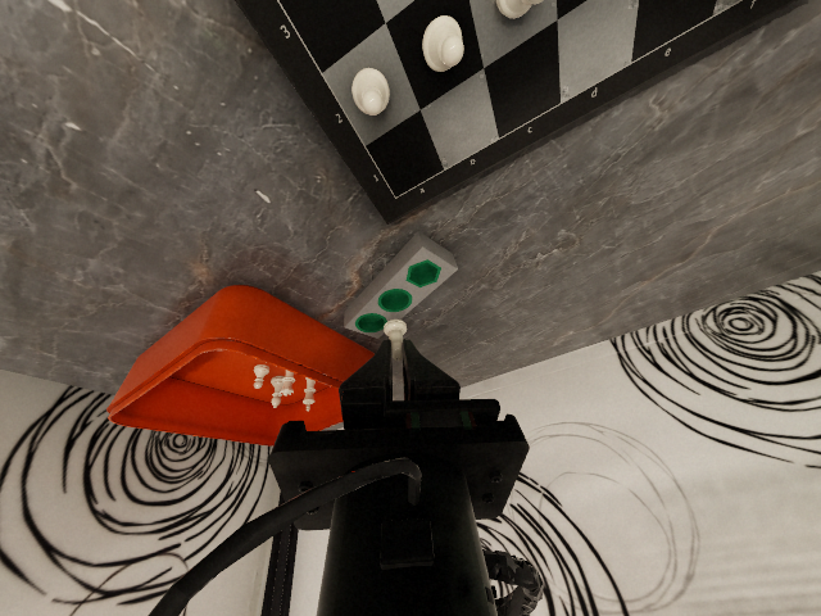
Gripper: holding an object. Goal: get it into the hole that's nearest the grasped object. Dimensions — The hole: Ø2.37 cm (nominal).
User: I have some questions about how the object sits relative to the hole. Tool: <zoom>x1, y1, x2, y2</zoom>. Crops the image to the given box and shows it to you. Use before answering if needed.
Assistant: <zoom>310, 260, 440, 390</zoom>
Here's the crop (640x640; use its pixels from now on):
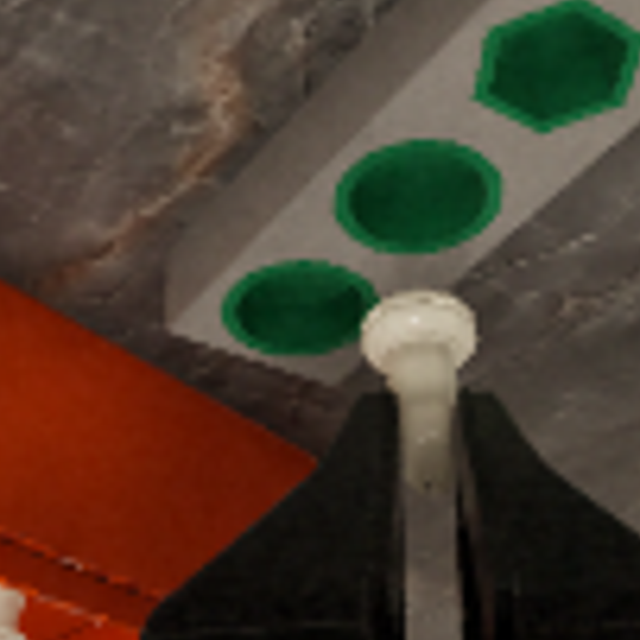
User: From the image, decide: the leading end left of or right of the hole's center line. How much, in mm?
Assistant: left, 2.7 mm
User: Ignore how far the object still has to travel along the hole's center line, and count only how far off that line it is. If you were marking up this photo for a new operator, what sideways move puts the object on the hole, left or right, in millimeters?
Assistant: Right, 2.7 mm
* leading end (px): [417, 319]
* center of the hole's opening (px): [418, 200]
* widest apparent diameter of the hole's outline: 138 px
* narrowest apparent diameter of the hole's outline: 92 px
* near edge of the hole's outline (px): [413, 152]
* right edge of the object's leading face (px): [471, 314]
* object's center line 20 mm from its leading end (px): [427, 425]
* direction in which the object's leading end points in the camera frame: [-0.11, -0.77, 0.63]
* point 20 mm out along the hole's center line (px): [430, 291]
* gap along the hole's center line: 21.5 mm
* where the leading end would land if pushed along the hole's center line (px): [405, 221]
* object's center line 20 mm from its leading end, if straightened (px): [430, 423]
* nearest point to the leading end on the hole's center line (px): [431, 299]
